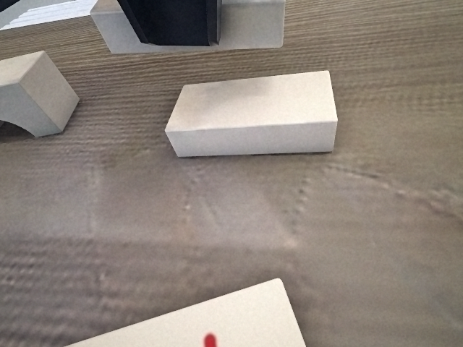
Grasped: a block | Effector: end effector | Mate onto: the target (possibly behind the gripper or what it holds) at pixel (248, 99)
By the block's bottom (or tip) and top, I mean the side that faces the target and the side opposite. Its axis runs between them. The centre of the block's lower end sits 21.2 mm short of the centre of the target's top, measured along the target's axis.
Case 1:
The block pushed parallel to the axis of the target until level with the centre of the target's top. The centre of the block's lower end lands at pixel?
(213, 77)

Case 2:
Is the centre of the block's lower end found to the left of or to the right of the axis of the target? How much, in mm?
Left, 11.8 mm

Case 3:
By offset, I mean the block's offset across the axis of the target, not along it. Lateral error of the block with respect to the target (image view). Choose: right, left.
Left

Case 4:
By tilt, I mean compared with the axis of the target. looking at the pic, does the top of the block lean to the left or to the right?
right

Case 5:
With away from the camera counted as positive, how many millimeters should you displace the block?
-21.0 mm

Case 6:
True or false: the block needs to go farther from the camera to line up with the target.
False

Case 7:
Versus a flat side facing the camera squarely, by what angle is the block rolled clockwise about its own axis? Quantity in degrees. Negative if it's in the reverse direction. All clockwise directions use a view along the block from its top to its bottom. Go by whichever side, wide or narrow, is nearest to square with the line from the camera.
16.1

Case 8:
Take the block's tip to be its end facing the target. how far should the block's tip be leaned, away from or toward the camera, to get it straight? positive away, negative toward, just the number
-8.3°

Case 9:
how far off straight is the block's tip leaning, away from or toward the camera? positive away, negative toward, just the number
+8.3°

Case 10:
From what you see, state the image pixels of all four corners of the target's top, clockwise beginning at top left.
(182, 83), (329, 68), (339, 120), (162, 131)

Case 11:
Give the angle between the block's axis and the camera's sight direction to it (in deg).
61.7°

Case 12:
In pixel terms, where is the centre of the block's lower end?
(200, 26)

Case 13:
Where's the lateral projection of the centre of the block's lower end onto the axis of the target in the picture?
(239, 43)

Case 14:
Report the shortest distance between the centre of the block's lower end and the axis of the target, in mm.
24.1 mm
